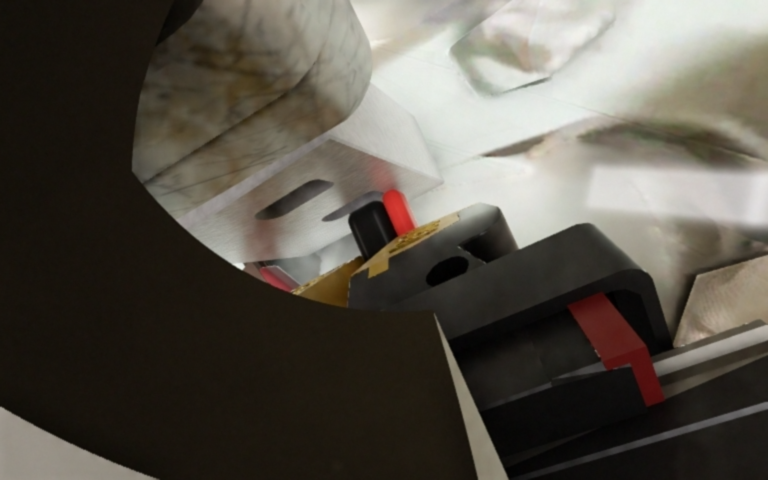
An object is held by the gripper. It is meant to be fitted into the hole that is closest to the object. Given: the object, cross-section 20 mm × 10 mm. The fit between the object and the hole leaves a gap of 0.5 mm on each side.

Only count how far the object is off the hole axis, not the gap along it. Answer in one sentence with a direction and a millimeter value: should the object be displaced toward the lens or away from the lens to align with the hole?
It should be displaced 3.6 mm toward the lens.
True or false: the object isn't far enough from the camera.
False
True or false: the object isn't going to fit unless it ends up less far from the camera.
True
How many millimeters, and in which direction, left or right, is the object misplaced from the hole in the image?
7.0 mm, right
